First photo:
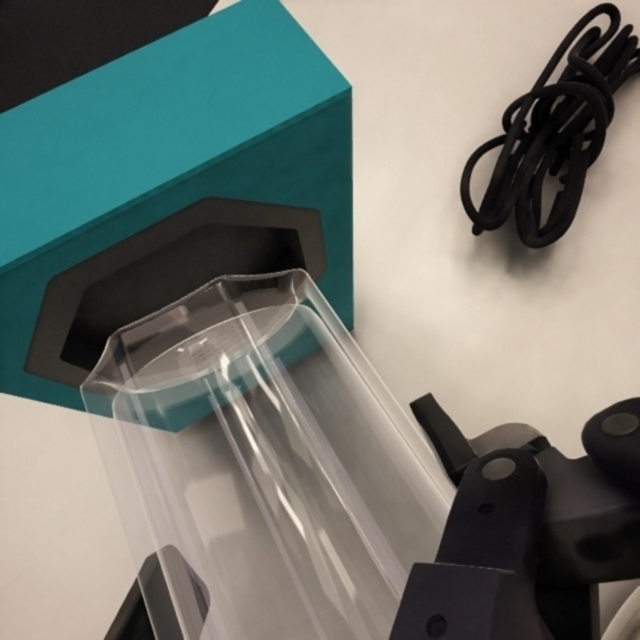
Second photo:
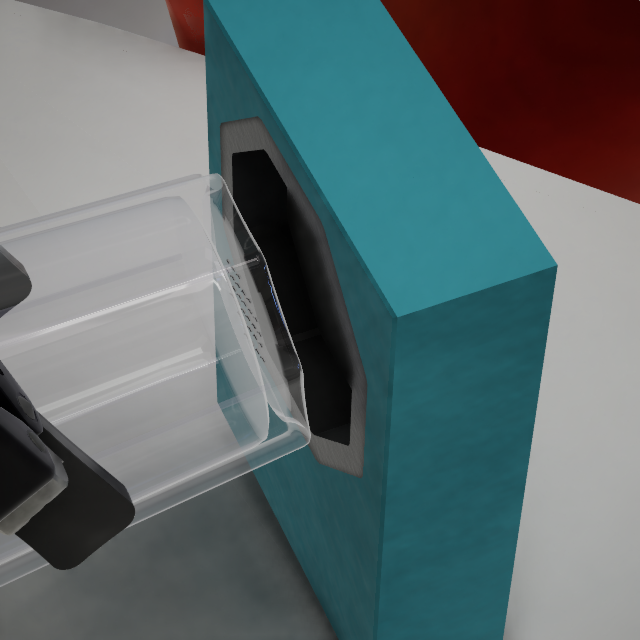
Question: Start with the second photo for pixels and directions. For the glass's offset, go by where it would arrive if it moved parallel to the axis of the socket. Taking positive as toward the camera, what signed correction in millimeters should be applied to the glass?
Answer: +1.6 mm
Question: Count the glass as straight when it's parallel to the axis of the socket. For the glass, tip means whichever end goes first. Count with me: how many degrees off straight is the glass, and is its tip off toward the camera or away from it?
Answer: 5 degrees, toward the camera.
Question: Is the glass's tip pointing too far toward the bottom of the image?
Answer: No
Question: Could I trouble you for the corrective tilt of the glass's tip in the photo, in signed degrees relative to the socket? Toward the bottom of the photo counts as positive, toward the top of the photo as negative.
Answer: +2°
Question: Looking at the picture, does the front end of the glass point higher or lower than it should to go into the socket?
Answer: higher
